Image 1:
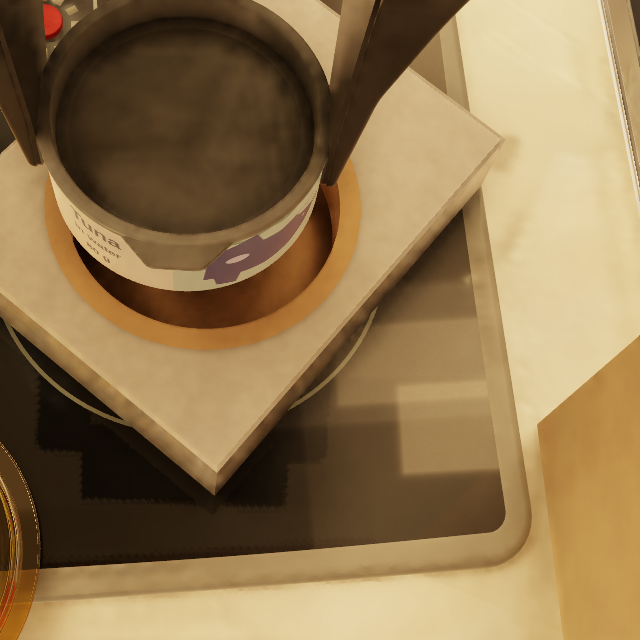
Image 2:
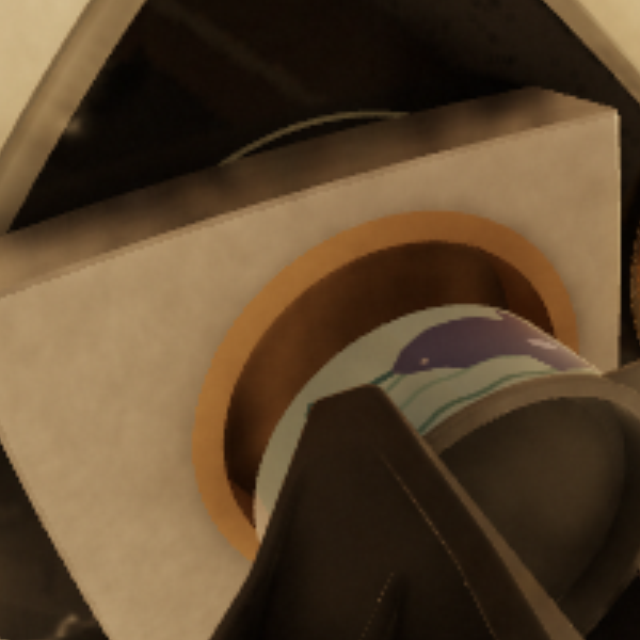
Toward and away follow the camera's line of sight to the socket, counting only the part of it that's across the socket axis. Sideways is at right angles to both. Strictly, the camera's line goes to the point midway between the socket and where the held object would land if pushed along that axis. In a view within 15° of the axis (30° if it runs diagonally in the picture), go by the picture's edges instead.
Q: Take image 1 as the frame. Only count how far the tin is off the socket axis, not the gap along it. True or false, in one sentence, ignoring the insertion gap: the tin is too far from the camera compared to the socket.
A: True, it is too far from the camera.
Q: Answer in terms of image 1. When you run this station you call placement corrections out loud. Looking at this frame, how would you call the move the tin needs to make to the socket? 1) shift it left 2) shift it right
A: 2
